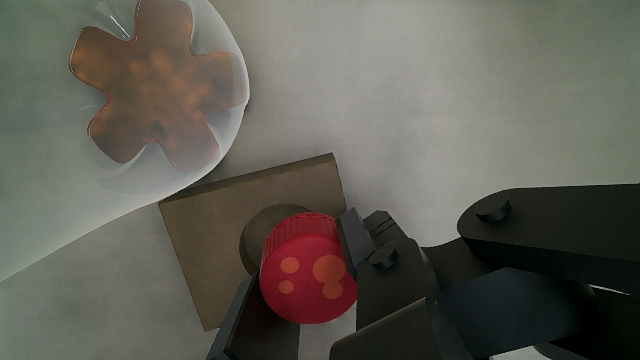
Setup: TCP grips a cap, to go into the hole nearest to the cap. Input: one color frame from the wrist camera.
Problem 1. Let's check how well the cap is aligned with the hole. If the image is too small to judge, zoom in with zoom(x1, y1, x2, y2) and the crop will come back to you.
zoom(230, 40, 490, 300)
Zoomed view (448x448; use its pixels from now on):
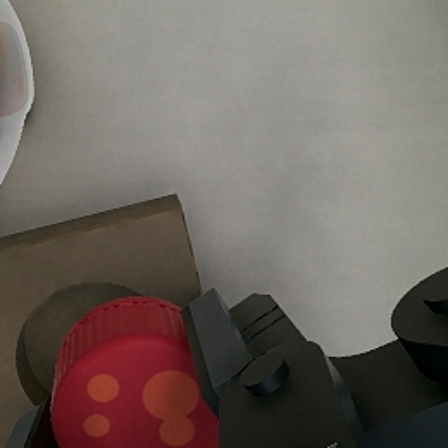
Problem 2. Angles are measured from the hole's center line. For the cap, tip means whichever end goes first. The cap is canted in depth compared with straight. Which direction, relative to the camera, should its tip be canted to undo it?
Away from the camera
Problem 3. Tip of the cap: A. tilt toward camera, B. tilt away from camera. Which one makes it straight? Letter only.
B
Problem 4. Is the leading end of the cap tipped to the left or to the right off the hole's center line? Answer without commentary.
Left
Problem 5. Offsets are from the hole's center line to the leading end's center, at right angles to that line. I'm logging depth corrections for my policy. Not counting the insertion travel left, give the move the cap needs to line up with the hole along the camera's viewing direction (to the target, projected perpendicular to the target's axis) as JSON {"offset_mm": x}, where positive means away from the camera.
{"offset_mm": 2.8}
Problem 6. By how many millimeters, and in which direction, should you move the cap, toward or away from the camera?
2.8 mm away from the camera
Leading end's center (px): (137, 370)
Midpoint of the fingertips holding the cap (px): (149, 411)
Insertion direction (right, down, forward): [-0.03, -0.21, 0.98]
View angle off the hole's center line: 23.9°
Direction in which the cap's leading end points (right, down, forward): [-0.07, -0.29, 0.96]
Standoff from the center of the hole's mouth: 0.0096 m
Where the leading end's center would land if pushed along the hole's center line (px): (137, 349)
